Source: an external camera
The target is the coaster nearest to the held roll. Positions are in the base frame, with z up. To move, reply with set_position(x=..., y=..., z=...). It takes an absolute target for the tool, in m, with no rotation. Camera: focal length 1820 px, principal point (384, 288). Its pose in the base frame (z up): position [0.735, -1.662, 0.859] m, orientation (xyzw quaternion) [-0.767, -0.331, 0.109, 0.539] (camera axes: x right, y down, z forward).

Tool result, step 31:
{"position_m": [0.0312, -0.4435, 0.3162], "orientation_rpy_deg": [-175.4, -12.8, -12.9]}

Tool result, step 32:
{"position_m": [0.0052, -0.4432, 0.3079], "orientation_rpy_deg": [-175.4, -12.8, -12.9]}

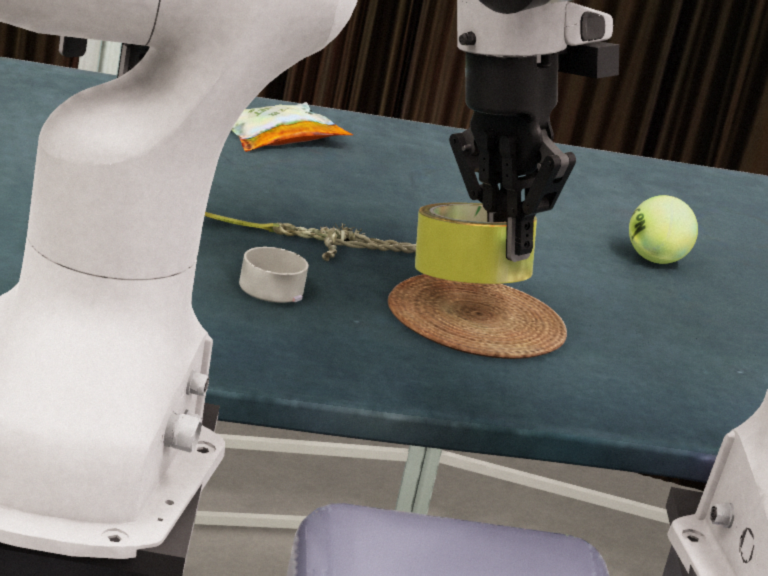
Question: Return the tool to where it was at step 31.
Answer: set_position(x=0.0312, y=-0.4435, z=0.3162)

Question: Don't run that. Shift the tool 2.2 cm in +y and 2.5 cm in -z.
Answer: set_position(x=0.0052, y=-0.4212, z=0.2829)

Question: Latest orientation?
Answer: [-175.4, -12.8, -12.9]
